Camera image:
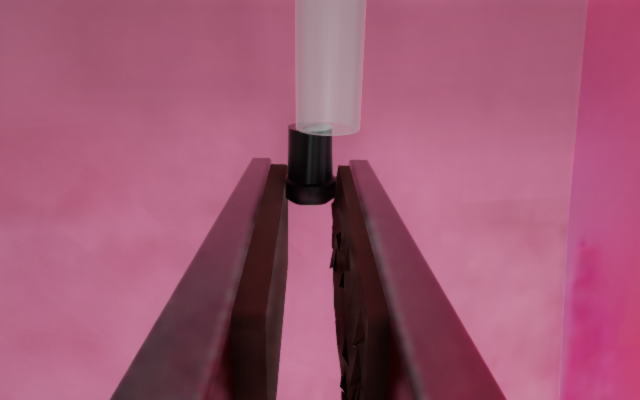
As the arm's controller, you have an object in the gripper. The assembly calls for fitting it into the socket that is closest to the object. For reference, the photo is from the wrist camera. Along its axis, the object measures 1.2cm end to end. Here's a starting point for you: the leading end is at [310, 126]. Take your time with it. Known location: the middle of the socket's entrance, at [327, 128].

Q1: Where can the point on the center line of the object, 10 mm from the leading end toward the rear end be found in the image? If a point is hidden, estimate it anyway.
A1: [310, 187]
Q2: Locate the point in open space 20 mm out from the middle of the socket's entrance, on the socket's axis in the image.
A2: [325, 246]
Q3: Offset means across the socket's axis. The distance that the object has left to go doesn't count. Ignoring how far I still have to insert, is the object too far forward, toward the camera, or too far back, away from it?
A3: It's too far back.
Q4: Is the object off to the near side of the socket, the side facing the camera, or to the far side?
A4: far
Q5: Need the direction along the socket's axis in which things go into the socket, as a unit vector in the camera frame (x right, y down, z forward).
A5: [0.01, -0.93, -0.38]
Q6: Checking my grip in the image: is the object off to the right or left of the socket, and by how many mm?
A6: Left, 2.7 mm
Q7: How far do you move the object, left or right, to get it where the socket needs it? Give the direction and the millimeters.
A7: 2.7 mm right
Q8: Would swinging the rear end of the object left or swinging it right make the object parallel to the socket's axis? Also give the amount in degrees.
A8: 0 degrees
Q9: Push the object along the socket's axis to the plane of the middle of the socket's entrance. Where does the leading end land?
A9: [310, 124]
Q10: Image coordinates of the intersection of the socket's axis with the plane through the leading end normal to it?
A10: [327, 130]
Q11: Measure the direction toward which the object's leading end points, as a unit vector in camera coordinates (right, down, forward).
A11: [0.01, -0.93, -0.37]
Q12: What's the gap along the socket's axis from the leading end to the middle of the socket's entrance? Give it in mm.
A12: 0.4 mm
